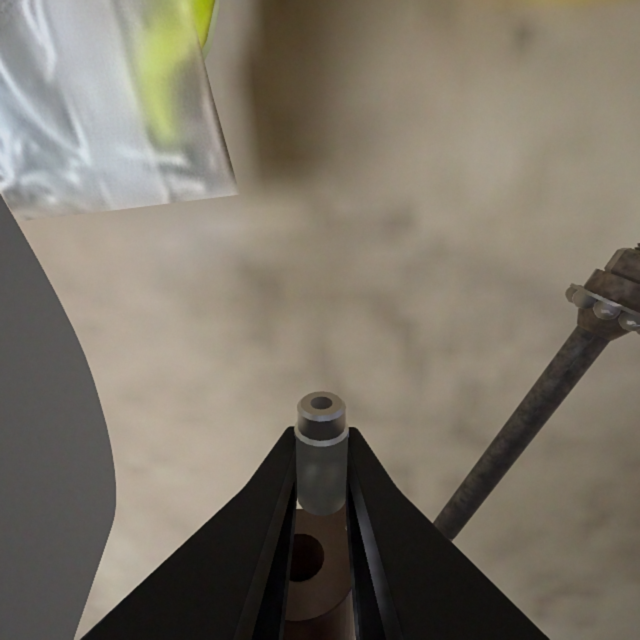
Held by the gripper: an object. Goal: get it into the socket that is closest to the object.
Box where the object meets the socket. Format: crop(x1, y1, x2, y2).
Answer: crop(100, 270, 470, 640)
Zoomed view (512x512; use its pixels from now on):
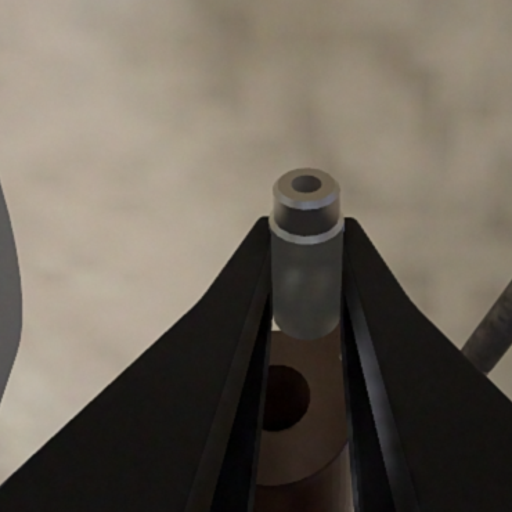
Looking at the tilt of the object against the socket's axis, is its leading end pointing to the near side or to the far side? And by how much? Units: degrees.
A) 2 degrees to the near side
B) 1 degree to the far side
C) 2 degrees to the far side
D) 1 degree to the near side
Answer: C
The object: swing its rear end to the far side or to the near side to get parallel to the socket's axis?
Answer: Far side
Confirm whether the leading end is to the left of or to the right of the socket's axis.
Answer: Right
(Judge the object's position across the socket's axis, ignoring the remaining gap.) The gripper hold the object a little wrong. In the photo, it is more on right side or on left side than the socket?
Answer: Right side
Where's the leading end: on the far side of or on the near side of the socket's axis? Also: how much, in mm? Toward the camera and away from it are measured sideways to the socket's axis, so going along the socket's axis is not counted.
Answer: 4.4 mm to the near side
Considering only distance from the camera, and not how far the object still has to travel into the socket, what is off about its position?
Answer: It is too close to the camera
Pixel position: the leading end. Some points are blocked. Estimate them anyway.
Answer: [306, 316]
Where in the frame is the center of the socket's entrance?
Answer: [275, 395]
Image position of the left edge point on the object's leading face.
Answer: [274, 318]
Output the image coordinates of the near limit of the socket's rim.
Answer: [275, 431]
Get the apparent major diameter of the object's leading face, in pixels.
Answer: 64
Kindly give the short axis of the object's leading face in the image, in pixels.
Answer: 53
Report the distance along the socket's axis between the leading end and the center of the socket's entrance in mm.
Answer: 28.8 mm
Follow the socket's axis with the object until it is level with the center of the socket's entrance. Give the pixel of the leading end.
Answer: [307, 411]
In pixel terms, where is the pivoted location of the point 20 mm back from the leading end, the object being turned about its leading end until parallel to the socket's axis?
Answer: [306, 239]
